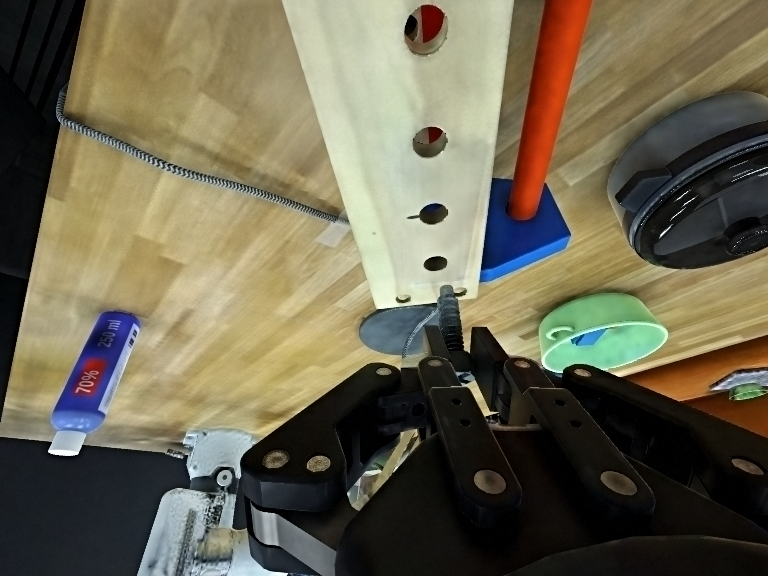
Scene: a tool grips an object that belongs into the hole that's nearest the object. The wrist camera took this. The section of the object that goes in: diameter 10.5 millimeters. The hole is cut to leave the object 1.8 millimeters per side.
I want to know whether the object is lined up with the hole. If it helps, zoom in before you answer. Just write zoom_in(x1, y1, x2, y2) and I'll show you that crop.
zoom_in(350, 190, 520, 360)
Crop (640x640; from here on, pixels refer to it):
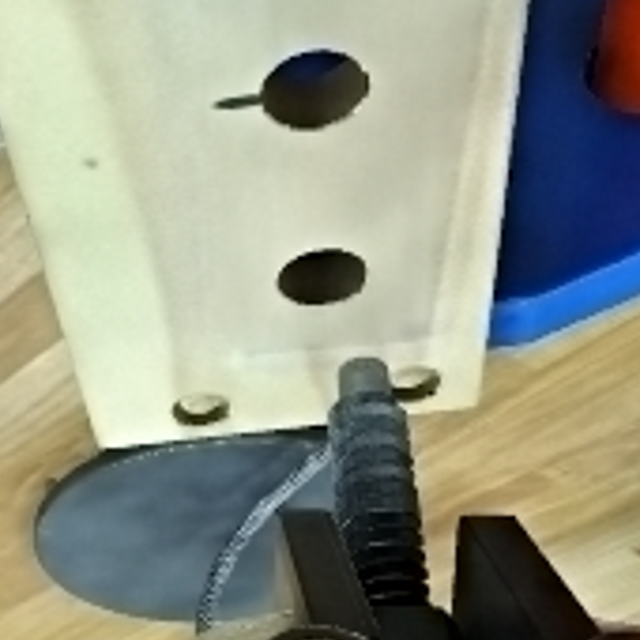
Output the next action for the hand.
Swing the object's tail end 3° right, pivoting on its leading end. Move the object 3.6 mm left and 5.9 mm to the far side. Then guide it straight in.
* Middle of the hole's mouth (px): (322, 279)
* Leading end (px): (362, 369)
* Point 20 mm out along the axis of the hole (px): (339, 383)
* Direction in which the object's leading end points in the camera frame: [0.01, -0.81, 0.58]
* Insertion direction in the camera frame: [-0.04, -0.81, 0.58]
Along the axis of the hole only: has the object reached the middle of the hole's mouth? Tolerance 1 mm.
No
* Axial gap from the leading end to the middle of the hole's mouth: 22.2 mm
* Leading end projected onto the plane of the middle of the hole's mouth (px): (341, 251)
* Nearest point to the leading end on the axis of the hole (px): (341, 395)
